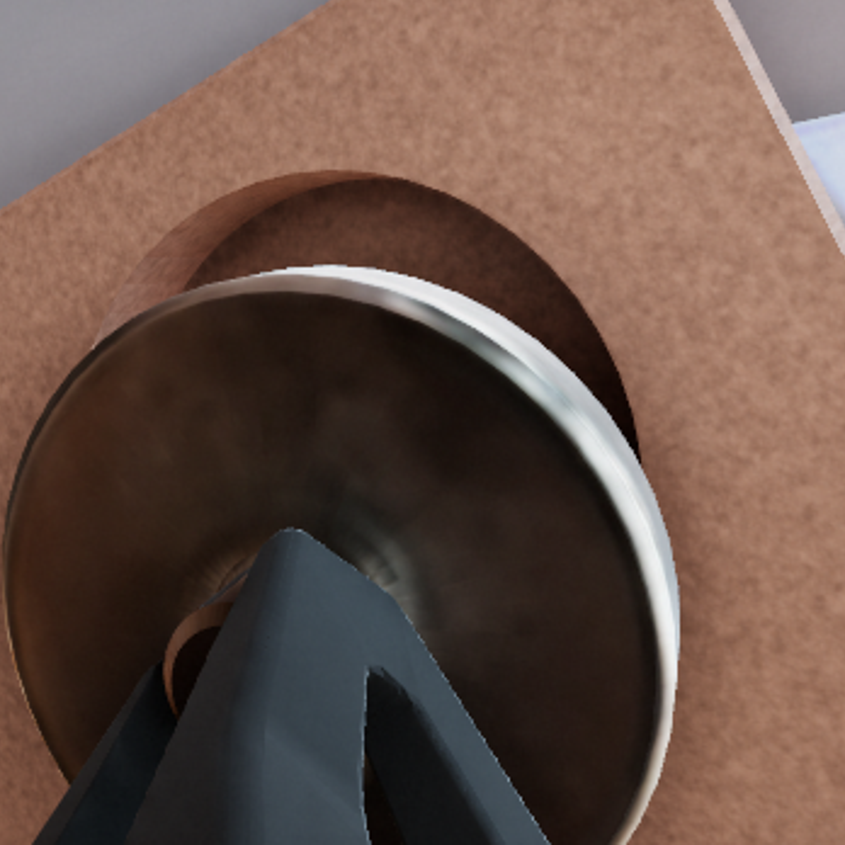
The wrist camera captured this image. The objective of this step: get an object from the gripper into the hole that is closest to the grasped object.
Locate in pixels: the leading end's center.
(338, 584)
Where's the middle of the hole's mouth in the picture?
(326, 473)
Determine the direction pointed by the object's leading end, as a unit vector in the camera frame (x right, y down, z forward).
[0.38, -0.11, 0.92]
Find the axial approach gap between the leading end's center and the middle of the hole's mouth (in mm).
8 mm
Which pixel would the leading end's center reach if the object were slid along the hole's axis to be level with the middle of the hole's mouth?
(364, 565)
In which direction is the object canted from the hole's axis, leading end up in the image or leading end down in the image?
Up
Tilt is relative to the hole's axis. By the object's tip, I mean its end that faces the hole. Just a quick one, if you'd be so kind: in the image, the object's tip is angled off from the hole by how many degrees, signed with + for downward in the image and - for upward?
-3°
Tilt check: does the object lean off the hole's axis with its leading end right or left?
Left
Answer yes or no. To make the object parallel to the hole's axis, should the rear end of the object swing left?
Yes
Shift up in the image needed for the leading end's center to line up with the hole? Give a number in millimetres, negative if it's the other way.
10
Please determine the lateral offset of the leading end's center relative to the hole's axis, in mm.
11 mm
